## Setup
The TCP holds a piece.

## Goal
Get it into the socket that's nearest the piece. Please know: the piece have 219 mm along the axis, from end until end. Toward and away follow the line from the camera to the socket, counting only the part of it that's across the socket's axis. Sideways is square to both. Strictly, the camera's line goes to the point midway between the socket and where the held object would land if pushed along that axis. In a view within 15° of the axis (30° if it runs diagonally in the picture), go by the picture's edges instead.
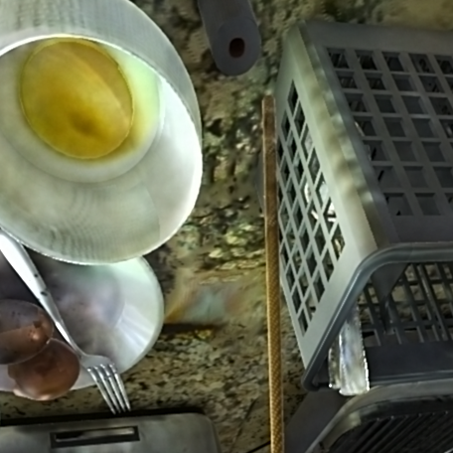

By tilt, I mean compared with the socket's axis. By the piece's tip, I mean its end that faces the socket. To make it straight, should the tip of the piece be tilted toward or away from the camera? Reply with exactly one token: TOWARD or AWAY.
AWAY
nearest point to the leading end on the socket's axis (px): (247, 81)
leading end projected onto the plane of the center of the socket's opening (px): (258, 66)
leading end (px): (268, 99)
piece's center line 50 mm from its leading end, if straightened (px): (297, 189)

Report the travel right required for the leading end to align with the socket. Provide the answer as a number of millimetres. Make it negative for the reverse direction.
-6

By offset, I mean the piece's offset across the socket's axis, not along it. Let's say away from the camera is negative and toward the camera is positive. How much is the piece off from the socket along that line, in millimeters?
-11 mm

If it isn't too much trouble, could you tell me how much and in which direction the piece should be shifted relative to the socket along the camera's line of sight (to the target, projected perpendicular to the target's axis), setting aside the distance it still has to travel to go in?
11 mm toward the camera
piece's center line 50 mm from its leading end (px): (271, 205)
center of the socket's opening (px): (236, 47)

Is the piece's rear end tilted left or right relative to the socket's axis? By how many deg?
left, 13.2°

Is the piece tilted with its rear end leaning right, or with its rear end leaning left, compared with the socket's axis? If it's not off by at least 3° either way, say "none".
left
